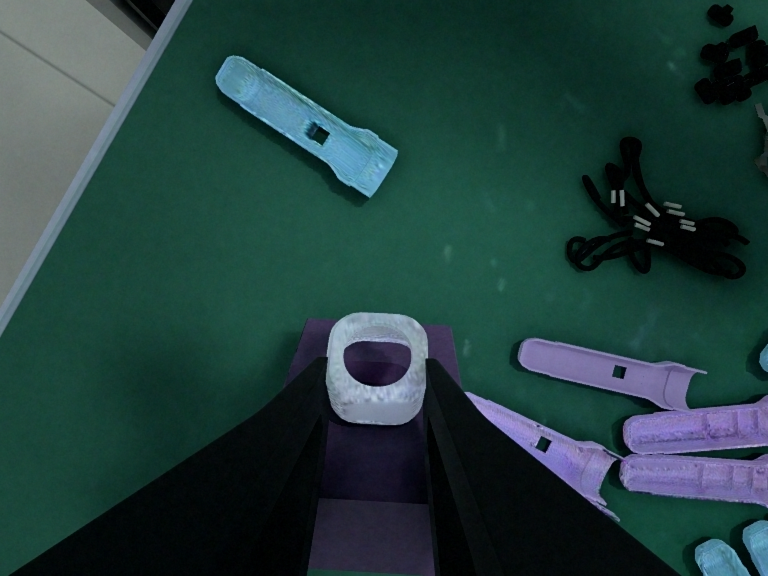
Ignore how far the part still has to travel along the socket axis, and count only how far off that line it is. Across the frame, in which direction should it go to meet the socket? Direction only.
left
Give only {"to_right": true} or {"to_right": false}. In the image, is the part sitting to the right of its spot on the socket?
{"to_right": true}
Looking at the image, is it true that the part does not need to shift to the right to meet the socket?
Yes
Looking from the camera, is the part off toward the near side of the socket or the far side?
Near side
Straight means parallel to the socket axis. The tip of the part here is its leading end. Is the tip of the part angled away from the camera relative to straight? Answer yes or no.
yes
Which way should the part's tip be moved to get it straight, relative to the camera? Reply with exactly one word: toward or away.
toward
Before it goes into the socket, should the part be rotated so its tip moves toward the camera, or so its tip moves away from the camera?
It should be rotated so its tip moves toward the camera.
